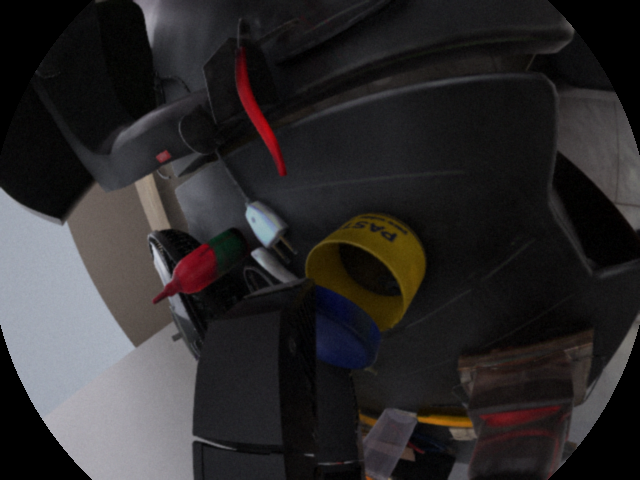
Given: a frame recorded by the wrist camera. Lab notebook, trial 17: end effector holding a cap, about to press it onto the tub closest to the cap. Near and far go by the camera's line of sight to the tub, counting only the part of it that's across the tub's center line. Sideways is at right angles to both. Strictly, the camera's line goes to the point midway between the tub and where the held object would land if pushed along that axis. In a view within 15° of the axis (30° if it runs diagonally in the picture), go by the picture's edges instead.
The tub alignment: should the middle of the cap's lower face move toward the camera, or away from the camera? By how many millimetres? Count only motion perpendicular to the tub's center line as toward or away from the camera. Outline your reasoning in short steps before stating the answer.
Leading end at x=326, y=320, tub at x=350, y=291
Gap along the axis ≈ 14.8 mm
Pushed straight on, it lands at x=339, y=305
Its miss has a component of 16.9 px away from the camera
Scale that way ≈ 1.02 px/mm
Offset = 16.9 / 1.02 = 16.6 mm
=> Toward, 16.6 mm

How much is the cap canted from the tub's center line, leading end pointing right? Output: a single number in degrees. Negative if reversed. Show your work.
Leading end at x=326, y=320
10 mm back along its center line: x=318, y=334
If it were straight, that would be at x=316, y=332
The difference has a component of 2.9 px right
At about 1.77 px/mm, that's 2.9 / 1.77 = 1.6 mm
Its tail end leans asin(1.6 / 10) = 9° that way, so its leading end points left
=> -9

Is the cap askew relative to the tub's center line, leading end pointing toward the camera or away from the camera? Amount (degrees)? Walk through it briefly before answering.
If it were straight, the cap would be seen about 60° from end-on
It's seen about 65° from end-on
Its tail end leans 65 - 60 = 5° away from the camera, so its leading end points toward the camera
=> Toward, 5°
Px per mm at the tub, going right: 1.8
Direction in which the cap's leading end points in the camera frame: [0.46, -0.59, 0.66]
